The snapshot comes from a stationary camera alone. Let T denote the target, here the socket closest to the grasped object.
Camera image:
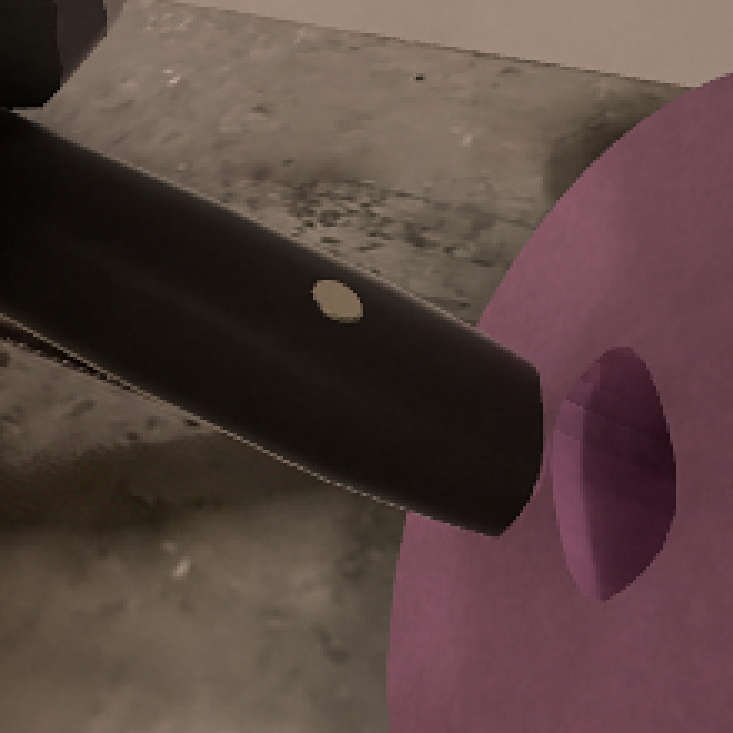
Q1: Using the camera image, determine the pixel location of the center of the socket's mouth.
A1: x=607, y=464

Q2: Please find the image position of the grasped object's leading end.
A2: x=531, y=462

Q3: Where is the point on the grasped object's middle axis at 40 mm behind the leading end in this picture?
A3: x=74, y=234

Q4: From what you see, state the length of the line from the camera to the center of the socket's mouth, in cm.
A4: 9.9 cm

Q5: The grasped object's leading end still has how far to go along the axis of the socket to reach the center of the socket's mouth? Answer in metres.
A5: 0.0054 m

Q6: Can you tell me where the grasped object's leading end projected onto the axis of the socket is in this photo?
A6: x=546, y=437

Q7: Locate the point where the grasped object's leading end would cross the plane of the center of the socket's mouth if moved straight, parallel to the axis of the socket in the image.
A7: x=592, y=489

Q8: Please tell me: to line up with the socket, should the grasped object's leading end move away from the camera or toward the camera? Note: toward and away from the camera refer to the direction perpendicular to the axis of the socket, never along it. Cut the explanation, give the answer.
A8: Toward

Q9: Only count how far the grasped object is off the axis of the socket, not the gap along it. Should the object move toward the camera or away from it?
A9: toward

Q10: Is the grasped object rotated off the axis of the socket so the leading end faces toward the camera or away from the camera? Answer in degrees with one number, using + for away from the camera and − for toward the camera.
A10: -8.4

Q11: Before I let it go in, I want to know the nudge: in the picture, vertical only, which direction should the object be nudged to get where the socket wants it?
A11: Up

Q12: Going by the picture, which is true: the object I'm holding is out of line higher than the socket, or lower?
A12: lower
